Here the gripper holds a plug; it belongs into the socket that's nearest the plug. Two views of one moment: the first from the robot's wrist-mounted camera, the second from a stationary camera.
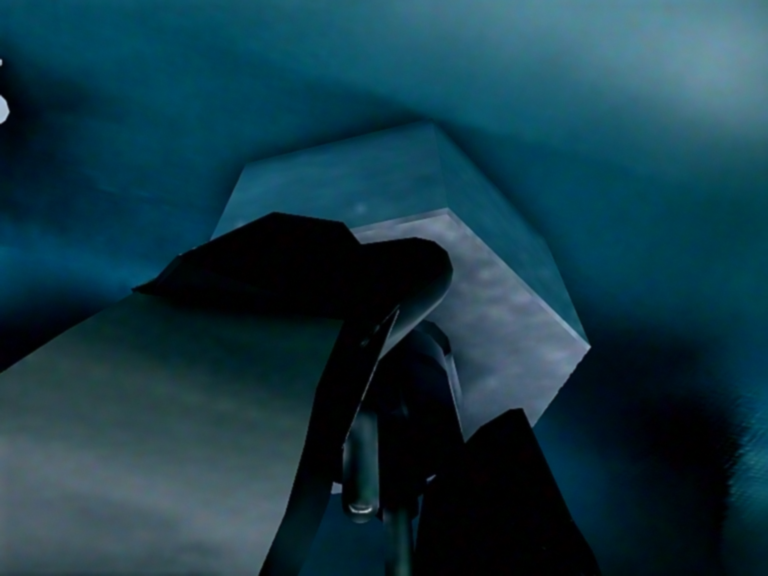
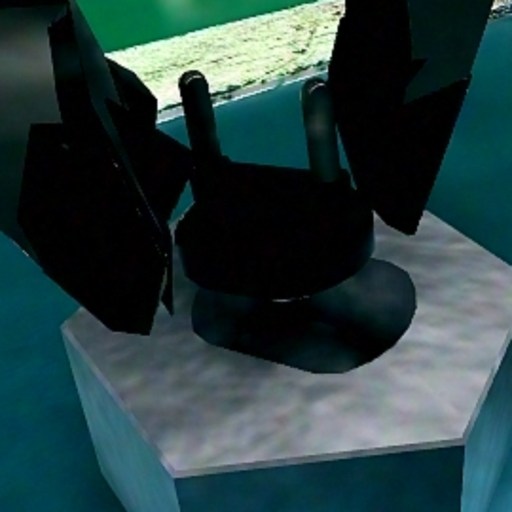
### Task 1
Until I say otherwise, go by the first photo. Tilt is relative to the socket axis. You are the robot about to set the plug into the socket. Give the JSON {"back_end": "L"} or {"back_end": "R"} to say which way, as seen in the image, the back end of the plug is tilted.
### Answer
{"back_end": "R"}
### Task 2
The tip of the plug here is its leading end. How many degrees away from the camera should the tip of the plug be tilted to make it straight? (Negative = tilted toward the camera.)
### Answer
-6.6°
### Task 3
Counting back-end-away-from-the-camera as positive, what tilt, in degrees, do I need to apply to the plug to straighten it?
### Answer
6.6 degrees
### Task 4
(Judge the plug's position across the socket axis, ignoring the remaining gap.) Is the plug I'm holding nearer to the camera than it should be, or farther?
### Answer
It's nearer than it should be.
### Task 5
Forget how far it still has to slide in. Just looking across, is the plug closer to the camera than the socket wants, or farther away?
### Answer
closer
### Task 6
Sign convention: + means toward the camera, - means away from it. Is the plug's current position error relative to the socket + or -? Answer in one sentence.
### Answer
The error is +.
